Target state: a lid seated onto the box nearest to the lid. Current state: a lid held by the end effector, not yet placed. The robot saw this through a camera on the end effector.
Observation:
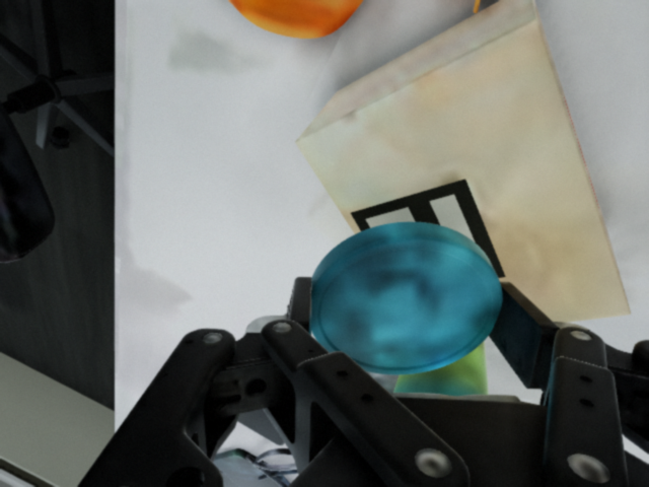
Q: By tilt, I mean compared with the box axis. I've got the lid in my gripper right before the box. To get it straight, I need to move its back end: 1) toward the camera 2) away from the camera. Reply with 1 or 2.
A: 2

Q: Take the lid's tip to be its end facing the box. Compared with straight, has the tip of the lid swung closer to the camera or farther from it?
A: farther

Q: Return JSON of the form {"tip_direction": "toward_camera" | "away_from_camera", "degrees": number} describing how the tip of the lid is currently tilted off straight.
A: {"tip_direction": "away_from_camera", "degrees": 4.5}

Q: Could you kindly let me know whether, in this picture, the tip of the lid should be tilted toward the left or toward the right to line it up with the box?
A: The tip should be tilted toward the right.

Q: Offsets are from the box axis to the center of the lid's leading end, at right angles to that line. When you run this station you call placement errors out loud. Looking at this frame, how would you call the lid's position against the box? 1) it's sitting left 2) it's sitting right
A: 1

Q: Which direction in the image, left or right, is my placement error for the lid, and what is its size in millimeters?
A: Left, 18.9 mm

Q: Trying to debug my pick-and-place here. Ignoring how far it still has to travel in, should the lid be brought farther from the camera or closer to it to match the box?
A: Closer

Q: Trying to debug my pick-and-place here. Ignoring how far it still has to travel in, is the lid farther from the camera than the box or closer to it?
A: Farther
